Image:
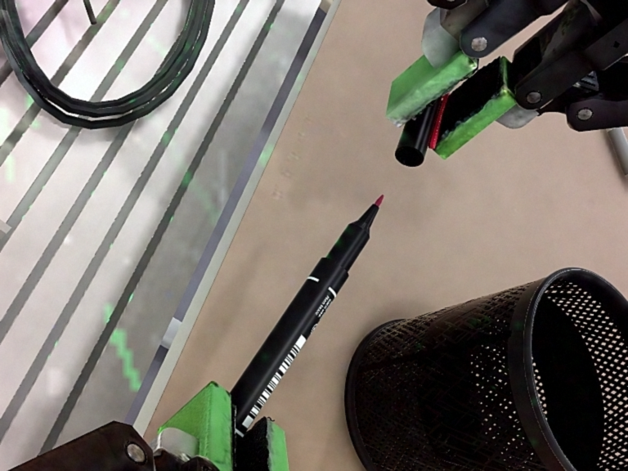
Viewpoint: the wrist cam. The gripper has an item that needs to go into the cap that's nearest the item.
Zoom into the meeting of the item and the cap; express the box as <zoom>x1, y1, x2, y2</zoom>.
<zoom>290, 70, 500, 280</zoom>
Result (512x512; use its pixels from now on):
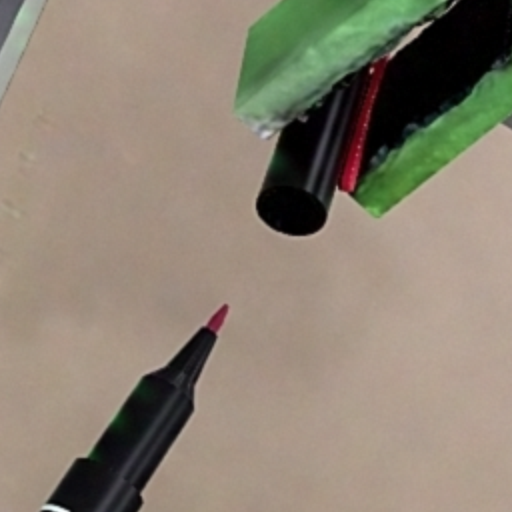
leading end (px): (227, 305)
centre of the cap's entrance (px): (291, 211)
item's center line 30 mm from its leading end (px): (112, 476)
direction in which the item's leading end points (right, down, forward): [0.54, -0.78, 0.32]
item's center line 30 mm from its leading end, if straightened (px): (168, 481)
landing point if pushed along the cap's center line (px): (269, 180)
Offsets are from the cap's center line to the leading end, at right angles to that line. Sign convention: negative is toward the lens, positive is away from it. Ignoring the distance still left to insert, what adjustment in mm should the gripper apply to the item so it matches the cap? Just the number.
5.1
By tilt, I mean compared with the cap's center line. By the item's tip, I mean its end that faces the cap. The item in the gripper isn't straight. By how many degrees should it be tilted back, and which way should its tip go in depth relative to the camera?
11°, tip away from the camera
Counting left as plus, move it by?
-4.4 mm
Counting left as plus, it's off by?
4.4 mm
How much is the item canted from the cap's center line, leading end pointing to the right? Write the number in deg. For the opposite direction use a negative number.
14
